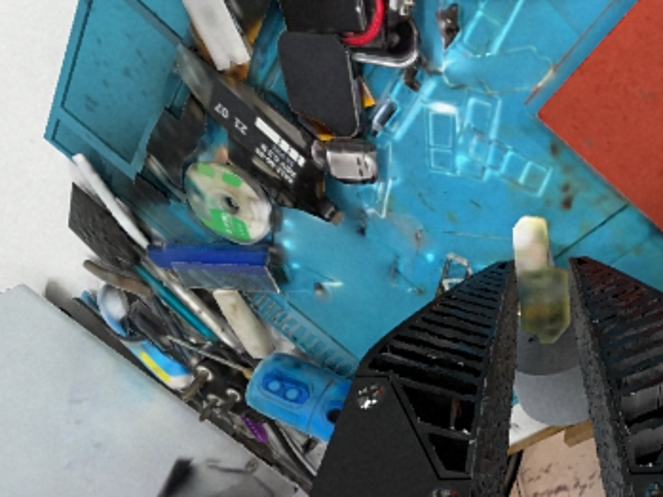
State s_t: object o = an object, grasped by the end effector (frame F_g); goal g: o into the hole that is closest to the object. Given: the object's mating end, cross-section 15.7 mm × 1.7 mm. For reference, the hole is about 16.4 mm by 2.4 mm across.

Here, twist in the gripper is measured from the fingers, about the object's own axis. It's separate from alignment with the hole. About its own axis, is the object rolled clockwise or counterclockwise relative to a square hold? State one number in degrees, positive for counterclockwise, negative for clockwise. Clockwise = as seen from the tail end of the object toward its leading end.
+4.5
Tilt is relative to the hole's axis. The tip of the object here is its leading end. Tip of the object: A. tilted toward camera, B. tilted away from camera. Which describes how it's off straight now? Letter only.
B
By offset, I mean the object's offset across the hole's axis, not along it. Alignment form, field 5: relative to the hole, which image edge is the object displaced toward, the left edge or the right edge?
Left edge
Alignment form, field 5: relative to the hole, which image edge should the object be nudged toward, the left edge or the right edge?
Right edge
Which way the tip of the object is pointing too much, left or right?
It points too much to the left.
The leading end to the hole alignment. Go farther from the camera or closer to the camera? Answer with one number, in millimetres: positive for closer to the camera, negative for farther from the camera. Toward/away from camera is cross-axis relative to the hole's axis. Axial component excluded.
-5
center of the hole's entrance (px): x=552, y=334
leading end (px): x=550, y=342
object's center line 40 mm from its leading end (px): x=525, y=233
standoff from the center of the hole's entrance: 1 mm
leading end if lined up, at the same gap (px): x=551, y=332
